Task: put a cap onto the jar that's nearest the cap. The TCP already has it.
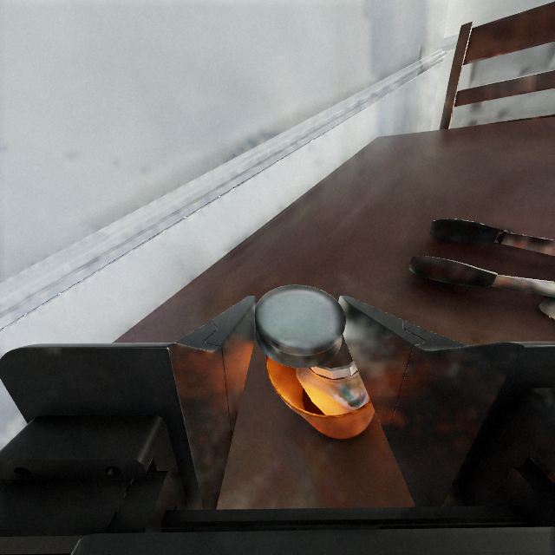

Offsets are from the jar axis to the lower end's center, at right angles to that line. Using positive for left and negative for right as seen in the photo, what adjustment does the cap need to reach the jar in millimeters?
-15 mm
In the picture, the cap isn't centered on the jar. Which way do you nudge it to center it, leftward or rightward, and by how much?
Rightward, 15 mm
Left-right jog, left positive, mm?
-15 mm
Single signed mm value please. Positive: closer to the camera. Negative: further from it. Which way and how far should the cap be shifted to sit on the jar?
-2
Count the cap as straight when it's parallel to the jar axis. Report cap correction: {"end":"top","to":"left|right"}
{"end":"top","to":"left"}
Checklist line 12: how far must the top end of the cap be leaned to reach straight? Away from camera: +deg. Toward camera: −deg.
-6°
